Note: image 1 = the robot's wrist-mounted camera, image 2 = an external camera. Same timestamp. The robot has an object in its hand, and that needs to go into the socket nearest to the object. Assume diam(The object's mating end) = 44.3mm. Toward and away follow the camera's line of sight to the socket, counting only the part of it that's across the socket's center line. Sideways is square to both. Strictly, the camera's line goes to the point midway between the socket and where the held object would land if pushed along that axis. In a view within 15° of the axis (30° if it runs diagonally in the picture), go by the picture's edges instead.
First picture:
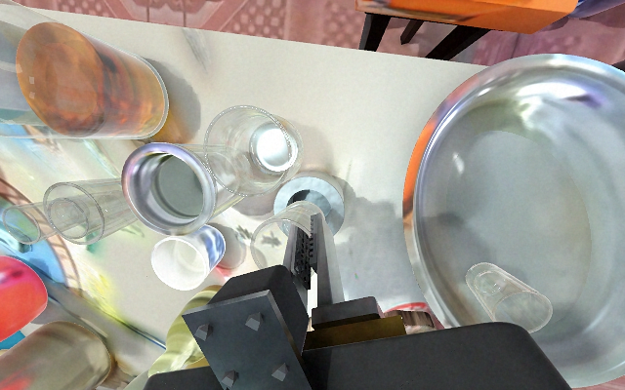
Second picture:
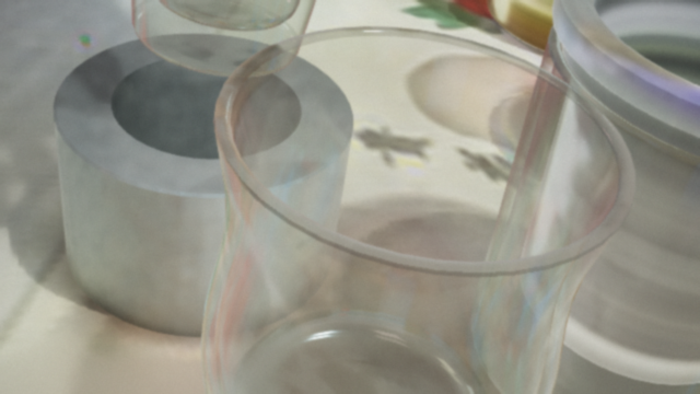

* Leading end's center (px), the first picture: (304, 220)
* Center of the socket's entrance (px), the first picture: (308, 211)
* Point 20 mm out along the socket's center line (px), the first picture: (305, 219)
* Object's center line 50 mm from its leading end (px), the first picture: (286, 248)
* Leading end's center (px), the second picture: (216, 36)
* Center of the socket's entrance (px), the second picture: (208, 103)
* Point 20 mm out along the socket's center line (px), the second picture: (211, 28)
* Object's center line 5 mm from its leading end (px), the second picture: (219, 17)
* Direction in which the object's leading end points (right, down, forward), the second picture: [-0.23, 0.78, 0.58]
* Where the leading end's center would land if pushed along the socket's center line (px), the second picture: (213, 99)
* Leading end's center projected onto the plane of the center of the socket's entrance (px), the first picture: (307, 213)

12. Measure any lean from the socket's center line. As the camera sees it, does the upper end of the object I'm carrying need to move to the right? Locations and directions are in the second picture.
No

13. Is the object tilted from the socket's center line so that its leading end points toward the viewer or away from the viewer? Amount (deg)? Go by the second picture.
Toward, 1°

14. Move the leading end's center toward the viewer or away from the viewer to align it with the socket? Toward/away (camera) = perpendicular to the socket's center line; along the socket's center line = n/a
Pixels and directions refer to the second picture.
Toward

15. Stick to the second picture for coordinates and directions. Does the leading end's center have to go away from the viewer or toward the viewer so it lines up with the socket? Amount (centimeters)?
Toward, 0.2 cm

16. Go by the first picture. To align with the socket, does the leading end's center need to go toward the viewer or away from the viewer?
Toward

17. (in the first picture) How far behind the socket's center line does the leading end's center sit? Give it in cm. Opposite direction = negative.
+0.2
